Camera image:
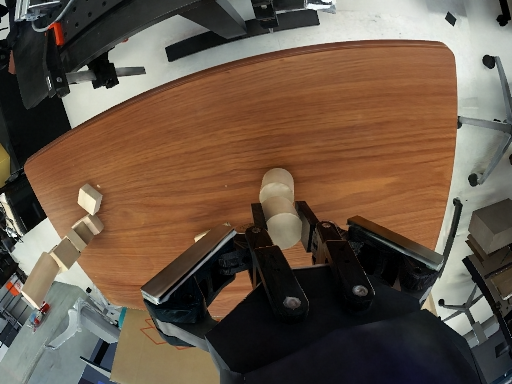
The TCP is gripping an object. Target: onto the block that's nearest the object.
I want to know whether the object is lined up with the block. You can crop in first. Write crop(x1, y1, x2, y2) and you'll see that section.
crop(210, 150, 310, 250)
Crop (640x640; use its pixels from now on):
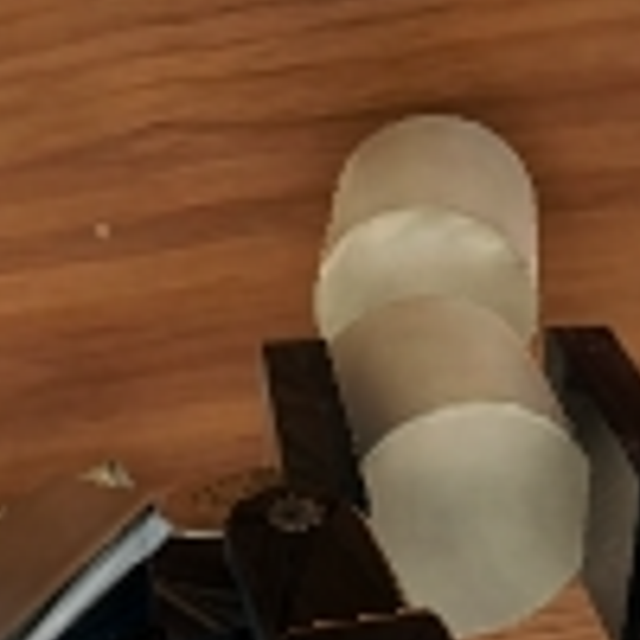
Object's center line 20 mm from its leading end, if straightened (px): x=414, y=504
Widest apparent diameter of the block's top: 225 px
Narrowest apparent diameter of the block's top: 193 px
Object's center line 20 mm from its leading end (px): x=450, y=480
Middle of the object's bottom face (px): x=421, y=403
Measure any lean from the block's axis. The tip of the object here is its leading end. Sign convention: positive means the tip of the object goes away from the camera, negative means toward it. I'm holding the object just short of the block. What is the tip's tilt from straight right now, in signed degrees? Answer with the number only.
9
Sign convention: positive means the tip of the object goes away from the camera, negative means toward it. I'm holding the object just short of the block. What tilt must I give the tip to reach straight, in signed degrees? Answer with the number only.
-9
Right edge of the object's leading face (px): x=536, y=400
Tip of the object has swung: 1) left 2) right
1
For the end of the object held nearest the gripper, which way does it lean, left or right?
right
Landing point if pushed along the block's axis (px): x=424, y=344
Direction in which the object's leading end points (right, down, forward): [-0.09, -0.34, 0.93]
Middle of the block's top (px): x=426, y=309
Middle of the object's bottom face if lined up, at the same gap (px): x=422, y=366
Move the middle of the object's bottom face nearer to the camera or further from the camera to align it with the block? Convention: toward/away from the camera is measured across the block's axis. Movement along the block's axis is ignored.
Nearer
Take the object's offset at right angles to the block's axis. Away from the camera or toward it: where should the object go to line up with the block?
Toward it
